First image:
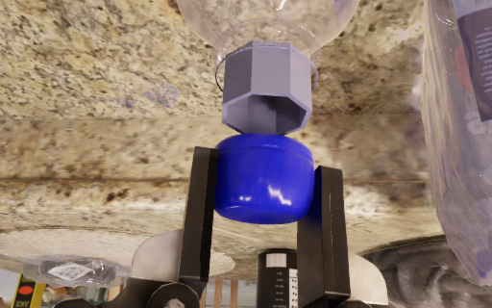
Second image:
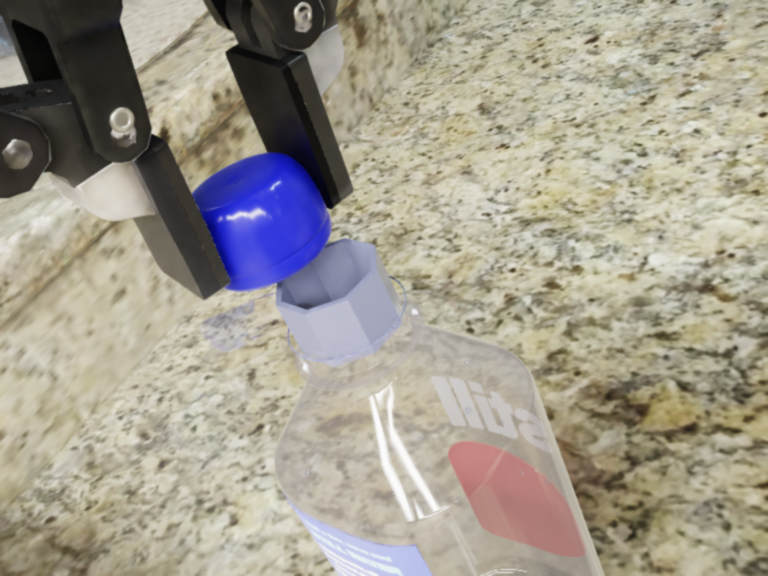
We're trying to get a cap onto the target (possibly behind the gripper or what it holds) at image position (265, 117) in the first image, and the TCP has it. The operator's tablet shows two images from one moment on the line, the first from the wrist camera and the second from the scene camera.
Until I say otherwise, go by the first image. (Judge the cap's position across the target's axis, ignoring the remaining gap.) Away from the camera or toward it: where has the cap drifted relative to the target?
Away from it

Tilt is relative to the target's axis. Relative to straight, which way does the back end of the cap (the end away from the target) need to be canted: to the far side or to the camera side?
Camera side

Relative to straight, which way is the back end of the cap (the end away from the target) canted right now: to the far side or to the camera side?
Far side

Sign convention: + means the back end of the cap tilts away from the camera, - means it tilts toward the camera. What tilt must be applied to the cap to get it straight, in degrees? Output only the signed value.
-4

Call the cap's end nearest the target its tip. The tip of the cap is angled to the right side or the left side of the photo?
It is angled to the right side.
